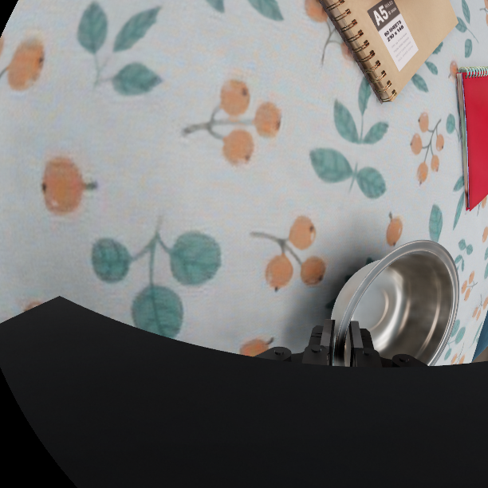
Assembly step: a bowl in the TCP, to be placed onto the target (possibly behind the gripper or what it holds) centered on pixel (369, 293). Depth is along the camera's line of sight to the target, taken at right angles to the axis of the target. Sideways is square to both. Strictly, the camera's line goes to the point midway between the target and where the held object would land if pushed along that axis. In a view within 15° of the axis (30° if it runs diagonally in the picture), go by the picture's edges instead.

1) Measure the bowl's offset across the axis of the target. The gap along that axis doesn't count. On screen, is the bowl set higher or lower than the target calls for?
lower

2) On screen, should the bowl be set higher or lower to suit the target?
higher

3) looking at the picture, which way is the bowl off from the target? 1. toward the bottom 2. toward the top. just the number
1

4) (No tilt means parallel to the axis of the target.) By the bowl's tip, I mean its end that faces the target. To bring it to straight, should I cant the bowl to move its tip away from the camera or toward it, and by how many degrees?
Tip toward the camera, 7°

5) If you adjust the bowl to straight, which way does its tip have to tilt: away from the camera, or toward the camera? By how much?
Toward the camera, 7 degrees
